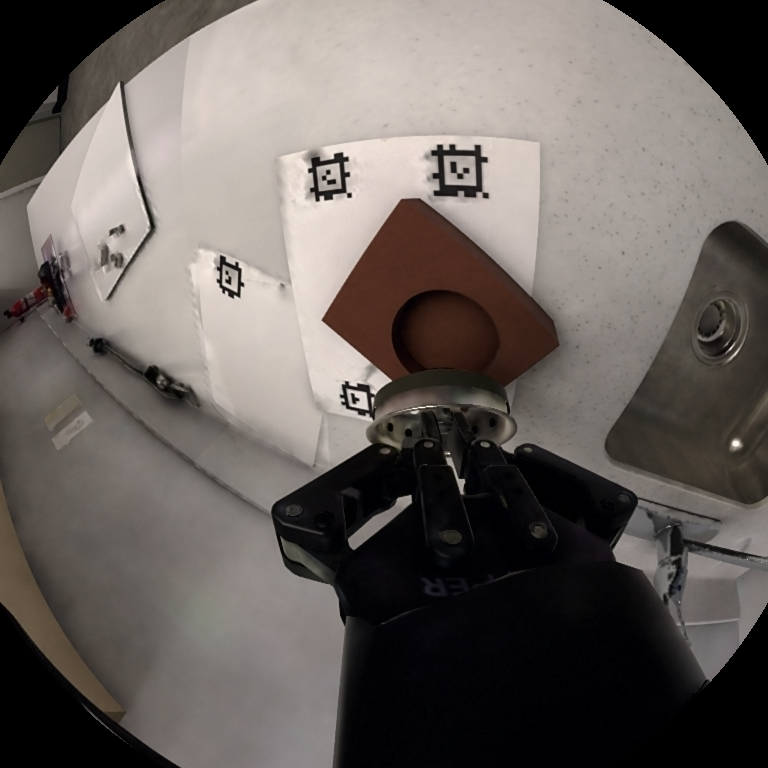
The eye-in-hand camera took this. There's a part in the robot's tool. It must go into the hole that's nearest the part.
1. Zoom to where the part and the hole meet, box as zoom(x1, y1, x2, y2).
zoom(310, 270, 580, 540)
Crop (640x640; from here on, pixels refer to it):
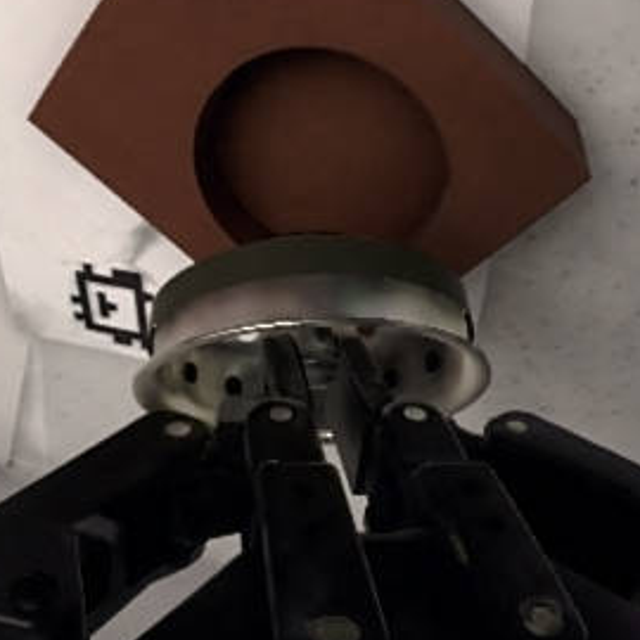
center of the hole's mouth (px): (316, 174)
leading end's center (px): (307, 276)
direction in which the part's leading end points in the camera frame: [0.04, -0.87, 0.49]
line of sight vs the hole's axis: 30°
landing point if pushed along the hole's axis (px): (342, 194)

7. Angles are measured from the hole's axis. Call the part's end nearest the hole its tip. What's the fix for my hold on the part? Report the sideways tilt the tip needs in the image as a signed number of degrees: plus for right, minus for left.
24°

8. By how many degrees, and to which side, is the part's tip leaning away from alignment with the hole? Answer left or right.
24 degrees, left

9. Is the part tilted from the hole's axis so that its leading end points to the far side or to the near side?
near side

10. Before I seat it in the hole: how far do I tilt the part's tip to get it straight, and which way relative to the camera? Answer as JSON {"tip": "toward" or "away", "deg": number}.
{"tip": "away", "deg": 20}

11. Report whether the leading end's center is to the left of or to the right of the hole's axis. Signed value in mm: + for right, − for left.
+9.3

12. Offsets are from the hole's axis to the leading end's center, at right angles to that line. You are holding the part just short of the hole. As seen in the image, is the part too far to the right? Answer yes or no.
Yes

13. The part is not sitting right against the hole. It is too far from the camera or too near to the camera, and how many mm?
Too far from the camera, by 2.5 mm.
